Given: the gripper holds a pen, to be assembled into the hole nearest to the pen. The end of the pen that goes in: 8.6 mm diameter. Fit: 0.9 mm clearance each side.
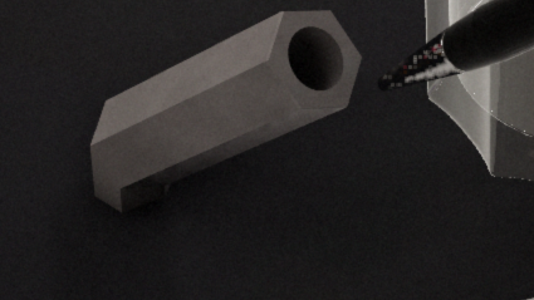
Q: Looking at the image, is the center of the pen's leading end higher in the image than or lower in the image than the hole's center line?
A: Lower
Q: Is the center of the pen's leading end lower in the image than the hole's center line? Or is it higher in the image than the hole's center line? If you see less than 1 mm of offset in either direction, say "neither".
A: Lower
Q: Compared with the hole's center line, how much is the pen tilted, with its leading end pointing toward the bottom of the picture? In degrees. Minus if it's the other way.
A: 1
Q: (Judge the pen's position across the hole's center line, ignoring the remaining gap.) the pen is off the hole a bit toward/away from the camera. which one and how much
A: toward, 3.3 mm
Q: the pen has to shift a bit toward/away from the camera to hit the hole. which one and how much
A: away, 3.3 mm
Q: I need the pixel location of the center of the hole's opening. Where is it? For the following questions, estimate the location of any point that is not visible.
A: (315, 58)
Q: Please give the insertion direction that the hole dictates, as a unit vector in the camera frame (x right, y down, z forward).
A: [-0.54, 0.25, 0.80]
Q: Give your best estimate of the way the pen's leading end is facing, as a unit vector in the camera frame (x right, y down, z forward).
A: [-0.54, 0.26, 0.80]
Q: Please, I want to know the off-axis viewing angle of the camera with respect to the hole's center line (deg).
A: 38°
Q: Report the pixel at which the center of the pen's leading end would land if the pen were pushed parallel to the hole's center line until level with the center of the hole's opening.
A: (321, 111)
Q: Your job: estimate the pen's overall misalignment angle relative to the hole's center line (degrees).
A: 1°
